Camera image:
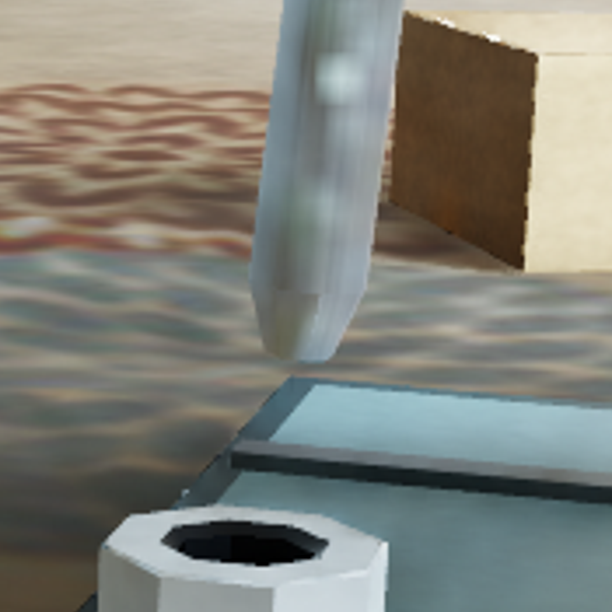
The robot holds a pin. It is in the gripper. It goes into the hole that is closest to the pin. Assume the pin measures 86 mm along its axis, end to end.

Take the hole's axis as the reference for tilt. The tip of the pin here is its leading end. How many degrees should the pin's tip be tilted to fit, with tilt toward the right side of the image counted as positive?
4°
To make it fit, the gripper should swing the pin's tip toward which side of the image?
Right
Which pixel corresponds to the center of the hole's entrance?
(244, 542)
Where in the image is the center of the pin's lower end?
(297, 356)
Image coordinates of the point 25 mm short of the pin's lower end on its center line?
(338, 47)
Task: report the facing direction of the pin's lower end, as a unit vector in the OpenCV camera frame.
[-0.11, 0.97, 0.21]
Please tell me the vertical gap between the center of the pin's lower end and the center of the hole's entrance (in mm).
15 mm
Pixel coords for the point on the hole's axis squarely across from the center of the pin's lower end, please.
(253, 358)
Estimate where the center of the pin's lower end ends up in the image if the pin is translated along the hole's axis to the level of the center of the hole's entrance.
(288, 539)
